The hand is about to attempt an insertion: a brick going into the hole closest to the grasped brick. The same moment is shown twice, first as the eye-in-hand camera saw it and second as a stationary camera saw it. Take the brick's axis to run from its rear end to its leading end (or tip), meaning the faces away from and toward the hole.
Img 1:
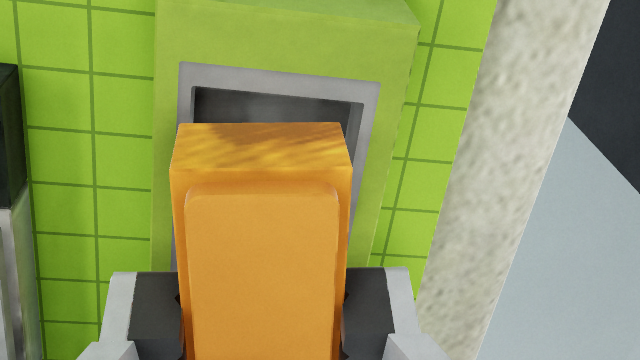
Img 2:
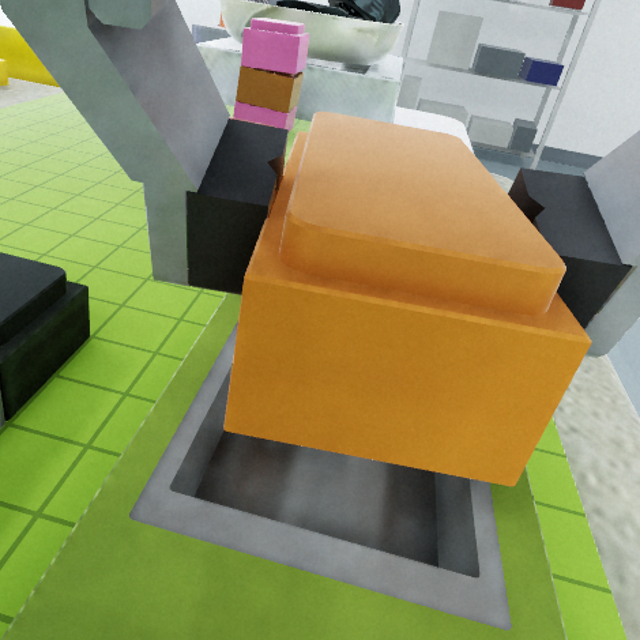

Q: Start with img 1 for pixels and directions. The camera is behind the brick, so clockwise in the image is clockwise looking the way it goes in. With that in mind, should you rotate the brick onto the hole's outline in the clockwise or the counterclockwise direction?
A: Rotate it in the clockwise direction.
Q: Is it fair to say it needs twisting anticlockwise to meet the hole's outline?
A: No
